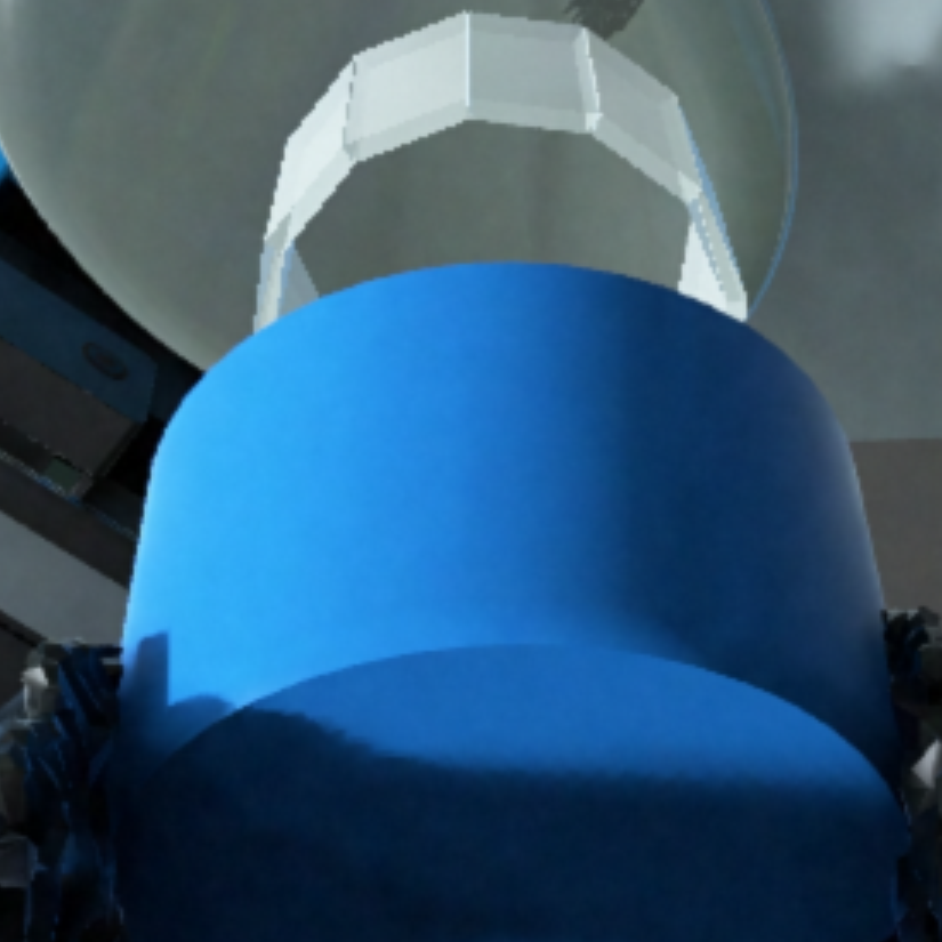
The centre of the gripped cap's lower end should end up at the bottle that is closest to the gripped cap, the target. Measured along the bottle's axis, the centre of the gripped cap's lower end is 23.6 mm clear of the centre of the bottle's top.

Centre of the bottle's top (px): (499, 331)
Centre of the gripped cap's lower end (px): (504, 528)
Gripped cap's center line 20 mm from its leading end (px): (511, 869)
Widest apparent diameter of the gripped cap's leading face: 711 px
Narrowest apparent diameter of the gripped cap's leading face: 479 px
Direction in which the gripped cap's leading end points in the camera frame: [-0.02, -0.58, 0.81]
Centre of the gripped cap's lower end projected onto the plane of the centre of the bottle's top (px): (496, 327)
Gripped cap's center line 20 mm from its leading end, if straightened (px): (514, 778)
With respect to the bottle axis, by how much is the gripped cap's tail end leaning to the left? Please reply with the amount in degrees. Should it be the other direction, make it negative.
1
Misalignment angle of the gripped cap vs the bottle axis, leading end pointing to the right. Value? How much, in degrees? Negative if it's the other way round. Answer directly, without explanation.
1
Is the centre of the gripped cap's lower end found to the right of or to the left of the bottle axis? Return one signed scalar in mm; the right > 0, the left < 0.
0
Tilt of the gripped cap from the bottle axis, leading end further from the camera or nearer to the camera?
Nearer
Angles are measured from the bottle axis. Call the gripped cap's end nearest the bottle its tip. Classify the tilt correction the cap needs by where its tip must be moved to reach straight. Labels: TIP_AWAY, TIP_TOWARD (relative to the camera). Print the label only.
TIP_AWAY
